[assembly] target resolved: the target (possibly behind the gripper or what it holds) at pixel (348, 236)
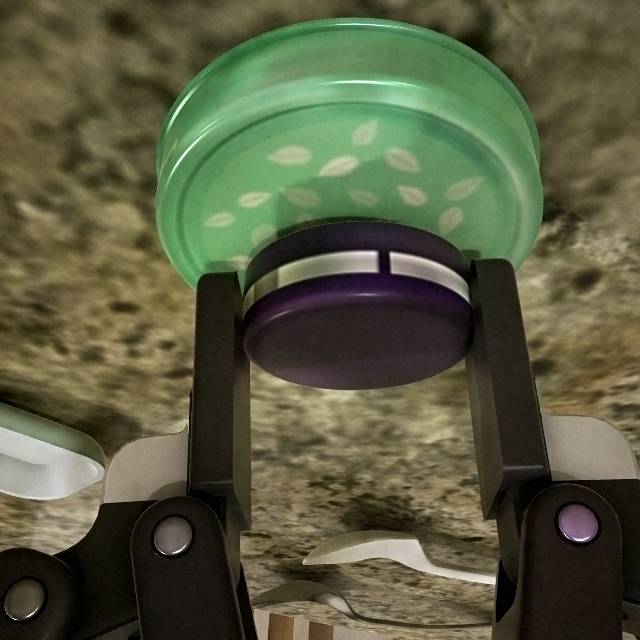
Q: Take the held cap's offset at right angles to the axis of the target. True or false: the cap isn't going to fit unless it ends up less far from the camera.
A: True
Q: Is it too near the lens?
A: No
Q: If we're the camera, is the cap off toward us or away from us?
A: away from us
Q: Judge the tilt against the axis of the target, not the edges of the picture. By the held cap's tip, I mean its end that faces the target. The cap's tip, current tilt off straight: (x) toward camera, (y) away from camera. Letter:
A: x
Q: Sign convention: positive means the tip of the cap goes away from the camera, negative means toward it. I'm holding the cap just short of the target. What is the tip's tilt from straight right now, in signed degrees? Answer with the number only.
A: -9
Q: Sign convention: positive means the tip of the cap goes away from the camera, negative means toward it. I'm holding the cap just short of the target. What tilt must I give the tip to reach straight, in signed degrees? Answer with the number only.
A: 9
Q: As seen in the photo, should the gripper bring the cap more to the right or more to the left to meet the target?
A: It should bring it more to the left.
